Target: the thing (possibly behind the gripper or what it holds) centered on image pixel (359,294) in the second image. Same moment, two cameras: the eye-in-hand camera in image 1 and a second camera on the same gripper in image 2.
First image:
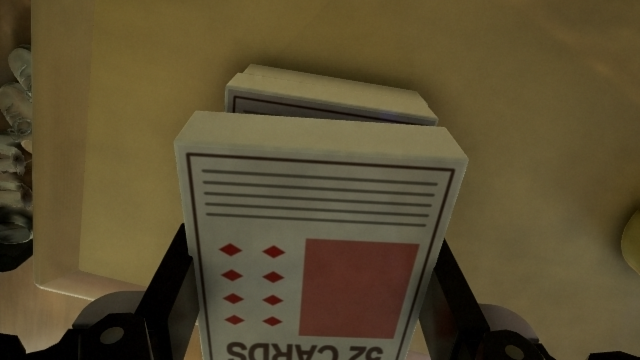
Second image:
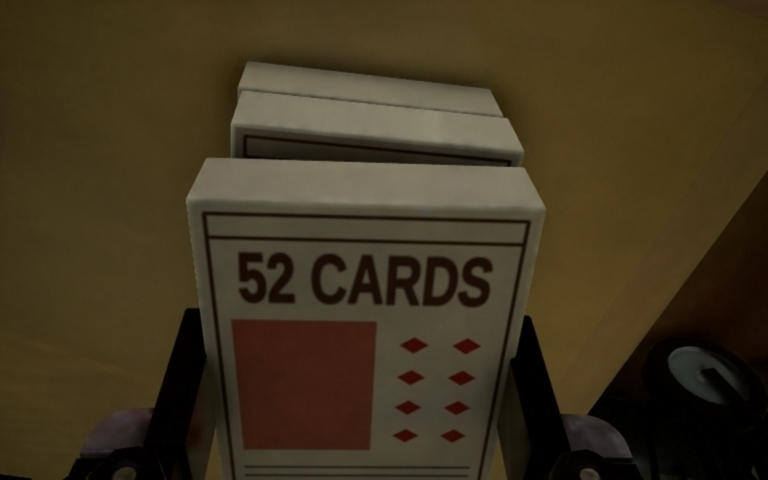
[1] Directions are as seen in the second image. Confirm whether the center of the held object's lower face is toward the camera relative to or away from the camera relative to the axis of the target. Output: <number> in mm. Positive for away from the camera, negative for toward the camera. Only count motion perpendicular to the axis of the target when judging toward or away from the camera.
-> 0.3
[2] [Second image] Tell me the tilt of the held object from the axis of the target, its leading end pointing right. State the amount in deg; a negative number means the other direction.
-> 1
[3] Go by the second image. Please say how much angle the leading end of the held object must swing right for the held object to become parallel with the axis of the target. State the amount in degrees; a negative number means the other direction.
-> -1
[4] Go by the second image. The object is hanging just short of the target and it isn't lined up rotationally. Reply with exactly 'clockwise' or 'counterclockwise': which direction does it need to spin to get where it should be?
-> clockwise
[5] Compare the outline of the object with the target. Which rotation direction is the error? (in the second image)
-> Counterclockwise
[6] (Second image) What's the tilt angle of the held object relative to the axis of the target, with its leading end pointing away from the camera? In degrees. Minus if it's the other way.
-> 4
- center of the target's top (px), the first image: [312, 226]
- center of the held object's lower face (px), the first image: [311, 250]
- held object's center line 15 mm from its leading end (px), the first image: [311, 285]
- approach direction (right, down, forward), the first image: [0.00, -0.46, 0.89]
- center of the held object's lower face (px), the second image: [361, 332]
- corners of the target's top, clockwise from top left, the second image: [228, 120], [528, 149], [449, 415], [230, 405]
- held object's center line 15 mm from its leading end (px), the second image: [361, 376]
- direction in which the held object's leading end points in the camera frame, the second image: [-0.03, -0.52, 0.85]
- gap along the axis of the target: 13.9 mm
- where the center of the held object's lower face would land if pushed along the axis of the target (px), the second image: [359, 295]
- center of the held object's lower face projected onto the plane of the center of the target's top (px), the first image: [312, 225]
